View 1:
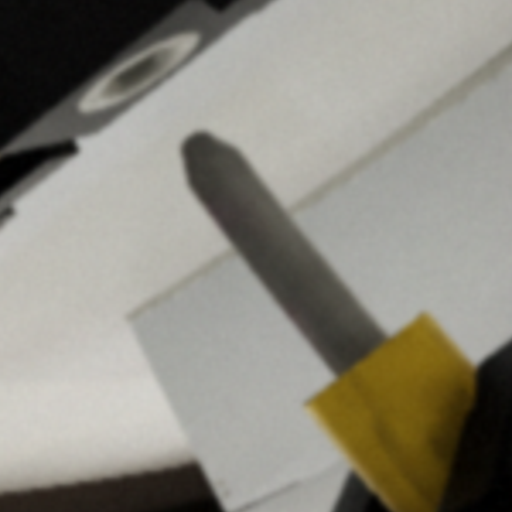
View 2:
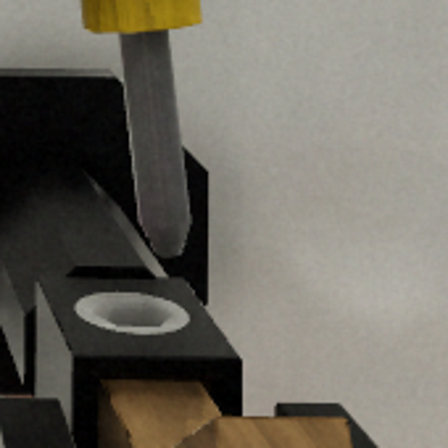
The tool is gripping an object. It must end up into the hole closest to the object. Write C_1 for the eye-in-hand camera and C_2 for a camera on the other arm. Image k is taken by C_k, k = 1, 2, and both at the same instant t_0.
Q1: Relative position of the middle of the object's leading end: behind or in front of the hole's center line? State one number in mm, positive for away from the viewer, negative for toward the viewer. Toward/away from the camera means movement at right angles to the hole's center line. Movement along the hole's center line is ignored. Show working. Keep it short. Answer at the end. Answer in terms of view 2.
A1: View 2: leading end at (168, 255), hole at (131, 312)
View 1: leading end at (191, 138), hole at (139, 73)
Let g be the gap along the axis, d the offset away from view 2's camera, and s the offset to the right in view 2
s ≈ 4.5 mm
In view 2 it looks 7.1 mm out along the axis: 0.94 g + 0.34 d = 7.1
In view 1 it looks 0.8 mm across the axis (right is positive): 0.97 d + 0.23 s = 0.8
Solving: g = 7.6 mm, d = -0.2 mm
Answer: -0.2

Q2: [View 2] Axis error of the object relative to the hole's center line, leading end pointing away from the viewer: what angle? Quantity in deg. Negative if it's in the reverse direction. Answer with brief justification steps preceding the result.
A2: If it were straight, the object would be seen about 72° from end-on
It's seen about 77° from end-on
Its rear end leans 77 - 72 = 5° away from the viewer, so its leading end points toward the viewer
Answer: -5

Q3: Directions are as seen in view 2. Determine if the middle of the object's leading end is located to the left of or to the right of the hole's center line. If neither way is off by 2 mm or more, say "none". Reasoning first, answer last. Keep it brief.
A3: Leading end at (168, 255), hole at (131, 312)
Gap along the axis ≈ 7.6 mm
Pushed straight in, it lands at (168, 316)
Its miss has a component of 36.8 px to the right
Scale that way ≈ 8.22 px/mm
Offset = 36.8 / 8.22 = 4.5 mm
Answer: Right
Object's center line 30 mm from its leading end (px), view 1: (376, 372)
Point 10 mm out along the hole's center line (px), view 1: (194, 157)
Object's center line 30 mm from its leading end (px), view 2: (140, 12)
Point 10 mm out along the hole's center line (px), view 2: (132, 232)
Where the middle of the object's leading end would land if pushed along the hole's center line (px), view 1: (151, 76)

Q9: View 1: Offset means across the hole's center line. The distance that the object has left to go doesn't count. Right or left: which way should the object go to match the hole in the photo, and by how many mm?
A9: Left, 0.8 mm

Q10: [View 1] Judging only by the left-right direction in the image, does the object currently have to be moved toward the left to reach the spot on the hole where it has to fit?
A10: Yes
